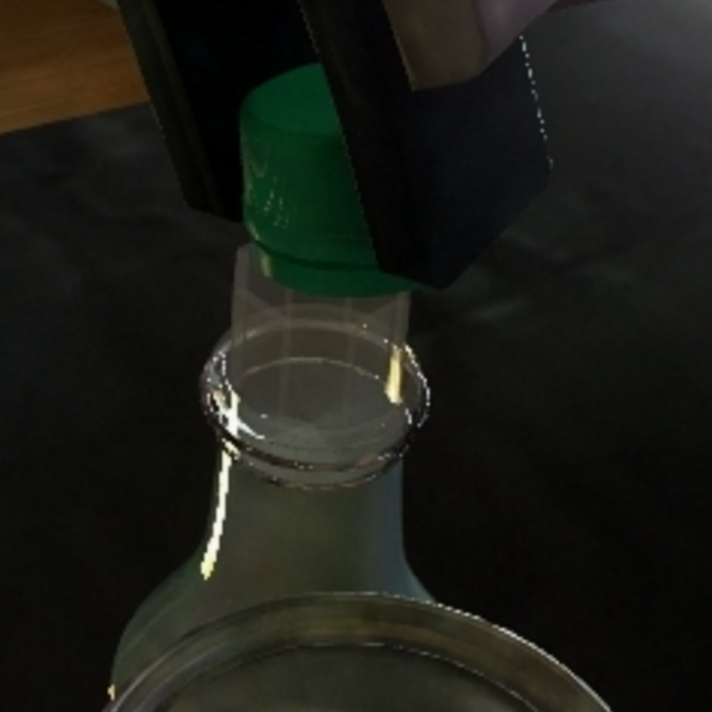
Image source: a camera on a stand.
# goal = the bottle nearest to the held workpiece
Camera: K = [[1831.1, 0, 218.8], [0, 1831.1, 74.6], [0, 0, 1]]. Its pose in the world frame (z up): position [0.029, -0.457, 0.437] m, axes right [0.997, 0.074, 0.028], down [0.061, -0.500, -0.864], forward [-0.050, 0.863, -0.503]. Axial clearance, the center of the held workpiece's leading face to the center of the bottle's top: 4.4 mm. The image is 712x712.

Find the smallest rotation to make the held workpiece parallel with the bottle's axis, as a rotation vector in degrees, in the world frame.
[9, 8, 0]
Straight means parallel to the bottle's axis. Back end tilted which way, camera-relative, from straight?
Away from the camera.
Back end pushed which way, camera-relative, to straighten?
Toward the camera.
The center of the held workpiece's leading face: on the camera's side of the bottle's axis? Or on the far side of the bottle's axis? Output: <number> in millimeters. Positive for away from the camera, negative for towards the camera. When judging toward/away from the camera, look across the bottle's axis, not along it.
-0.1
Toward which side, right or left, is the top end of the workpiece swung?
left
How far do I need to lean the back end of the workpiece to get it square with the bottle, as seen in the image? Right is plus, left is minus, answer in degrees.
8°
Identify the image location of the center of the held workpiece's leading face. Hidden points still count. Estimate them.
(365, 246)
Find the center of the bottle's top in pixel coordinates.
(322, 274)
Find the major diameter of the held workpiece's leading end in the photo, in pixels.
225 px
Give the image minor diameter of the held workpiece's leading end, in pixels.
98 px
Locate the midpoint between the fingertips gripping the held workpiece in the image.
(366, 200)
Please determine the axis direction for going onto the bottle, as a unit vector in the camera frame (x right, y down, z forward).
[-0.03, 0.86, 0.50]
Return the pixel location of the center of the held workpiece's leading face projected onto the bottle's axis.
(324, 242)
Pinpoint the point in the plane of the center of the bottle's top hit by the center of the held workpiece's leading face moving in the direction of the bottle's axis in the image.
(362, 278)
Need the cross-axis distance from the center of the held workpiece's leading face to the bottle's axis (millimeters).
4.6 mm
